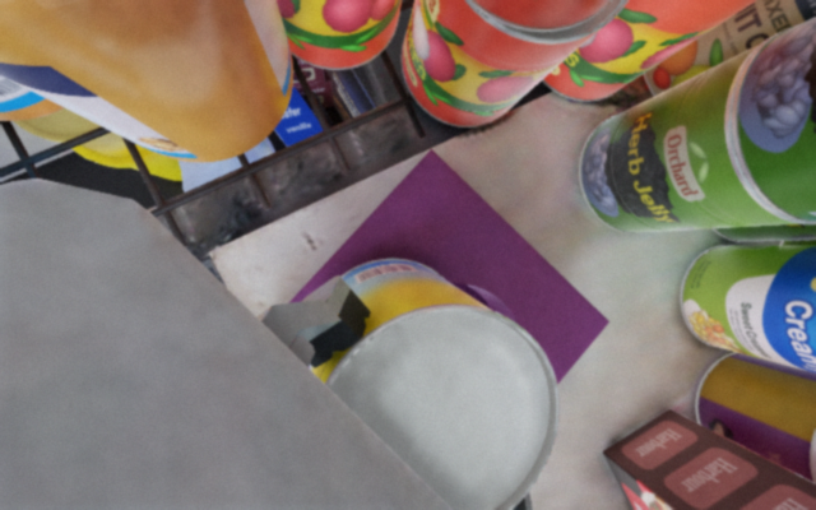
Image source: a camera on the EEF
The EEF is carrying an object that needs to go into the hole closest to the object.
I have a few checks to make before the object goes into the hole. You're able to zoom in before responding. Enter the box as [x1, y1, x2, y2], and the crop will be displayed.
[190, 50, 650, 510]
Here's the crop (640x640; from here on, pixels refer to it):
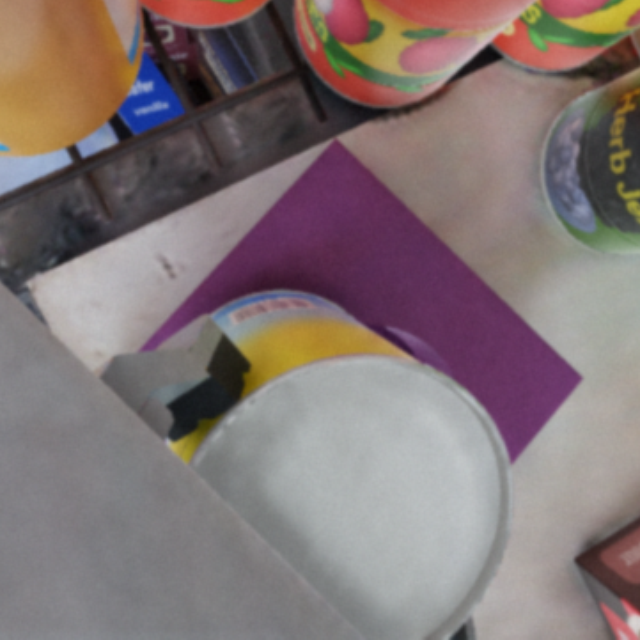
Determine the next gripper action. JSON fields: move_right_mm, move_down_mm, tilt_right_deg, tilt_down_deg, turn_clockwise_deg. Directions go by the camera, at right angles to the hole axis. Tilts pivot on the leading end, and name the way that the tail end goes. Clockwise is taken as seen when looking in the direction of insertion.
{"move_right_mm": 34.5, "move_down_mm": 14.5, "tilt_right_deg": -6, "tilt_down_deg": -9, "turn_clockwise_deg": 0}
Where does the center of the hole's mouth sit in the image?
[367, 429]
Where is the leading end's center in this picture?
[277, 399]
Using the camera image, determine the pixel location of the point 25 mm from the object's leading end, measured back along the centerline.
[294, 429]
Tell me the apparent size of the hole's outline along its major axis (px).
210
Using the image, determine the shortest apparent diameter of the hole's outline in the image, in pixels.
200
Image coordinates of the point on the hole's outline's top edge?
[367, 324]
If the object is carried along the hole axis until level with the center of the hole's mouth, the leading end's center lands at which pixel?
[274, 392]
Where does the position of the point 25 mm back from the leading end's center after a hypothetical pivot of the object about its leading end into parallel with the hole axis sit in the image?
[286, 417]
